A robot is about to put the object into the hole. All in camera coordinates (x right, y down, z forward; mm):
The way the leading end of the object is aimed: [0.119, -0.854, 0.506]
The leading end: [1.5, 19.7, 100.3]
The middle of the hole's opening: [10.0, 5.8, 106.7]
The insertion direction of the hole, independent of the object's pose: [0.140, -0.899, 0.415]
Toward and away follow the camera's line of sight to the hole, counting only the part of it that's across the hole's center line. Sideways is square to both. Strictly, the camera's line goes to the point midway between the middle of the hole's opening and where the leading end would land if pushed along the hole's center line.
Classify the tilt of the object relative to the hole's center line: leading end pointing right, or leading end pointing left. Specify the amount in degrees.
1.2 degrees left

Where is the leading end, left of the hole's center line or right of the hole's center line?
Left

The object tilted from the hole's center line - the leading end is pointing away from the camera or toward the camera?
Away
